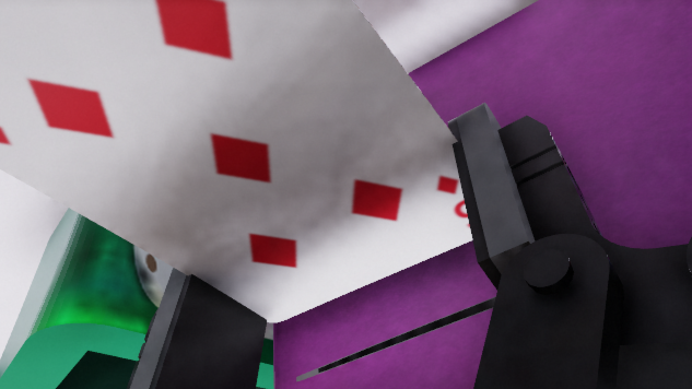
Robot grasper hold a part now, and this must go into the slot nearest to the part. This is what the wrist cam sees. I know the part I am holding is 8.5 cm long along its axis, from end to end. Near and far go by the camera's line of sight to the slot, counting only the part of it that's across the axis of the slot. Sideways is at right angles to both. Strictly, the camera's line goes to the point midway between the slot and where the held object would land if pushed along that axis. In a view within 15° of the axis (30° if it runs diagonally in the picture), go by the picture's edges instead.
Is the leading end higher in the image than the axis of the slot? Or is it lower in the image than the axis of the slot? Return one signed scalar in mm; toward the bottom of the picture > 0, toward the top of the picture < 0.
-0.1

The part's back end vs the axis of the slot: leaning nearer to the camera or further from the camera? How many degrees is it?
nearer, 1 degree

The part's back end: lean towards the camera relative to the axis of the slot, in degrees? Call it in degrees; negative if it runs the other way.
1

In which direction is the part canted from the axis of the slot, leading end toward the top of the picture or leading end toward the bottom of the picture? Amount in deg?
0 degrees

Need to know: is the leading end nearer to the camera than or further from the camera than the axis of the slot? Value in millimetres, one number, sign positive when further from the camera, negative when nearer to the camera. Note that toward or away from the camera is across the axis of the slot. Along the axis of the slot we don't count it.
10.8

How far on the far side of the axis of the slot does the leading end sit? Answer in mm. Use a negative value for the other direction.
10.8
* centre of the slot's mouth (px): (438, 323)
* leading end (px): (383, 277)
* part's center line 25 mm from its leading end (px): (310, 216)
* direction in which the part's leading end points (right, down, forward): [0.55, 0.50, 0.67]
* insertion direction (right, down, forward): [0.55, 0.51, 0.66]
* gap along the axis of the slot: 8.5 mm
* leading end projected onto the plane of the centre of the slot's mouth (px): (404, 294)
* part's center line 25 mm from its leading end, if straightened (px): (310, 215)
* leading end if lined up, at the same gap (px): (417, 306)
